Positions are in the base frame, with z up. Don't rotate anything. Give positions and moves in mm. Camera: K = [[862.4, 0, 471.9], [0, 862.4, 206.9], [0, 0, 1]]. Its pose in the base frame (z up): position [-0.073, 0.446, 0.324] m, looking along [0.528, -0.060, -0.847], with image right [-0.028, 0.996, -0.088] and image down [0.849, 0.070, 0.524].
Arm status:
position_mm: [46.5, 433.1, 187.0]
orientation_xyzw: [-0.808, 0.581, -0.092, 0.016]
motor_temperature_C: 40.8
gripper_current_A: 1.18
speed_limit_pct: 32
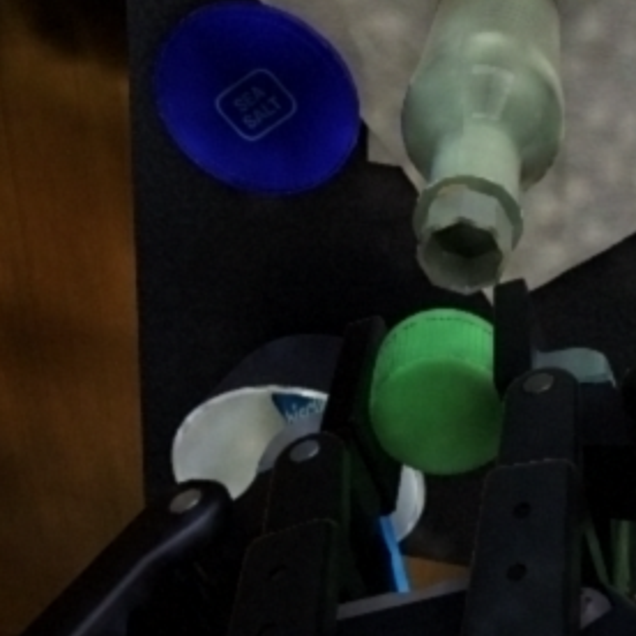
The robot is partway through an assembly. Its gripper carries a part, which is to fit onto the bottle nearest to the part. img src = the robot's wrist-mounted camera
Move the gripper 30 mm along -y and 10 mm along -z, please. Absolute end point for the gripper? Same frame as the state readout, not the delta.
[46.5, 403.1, 177.0]
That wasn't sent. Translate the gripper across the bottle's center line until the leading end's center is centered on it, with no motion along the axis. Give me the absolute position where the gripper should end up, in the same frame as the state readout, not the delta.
[43.8, 433.2, 187.0]
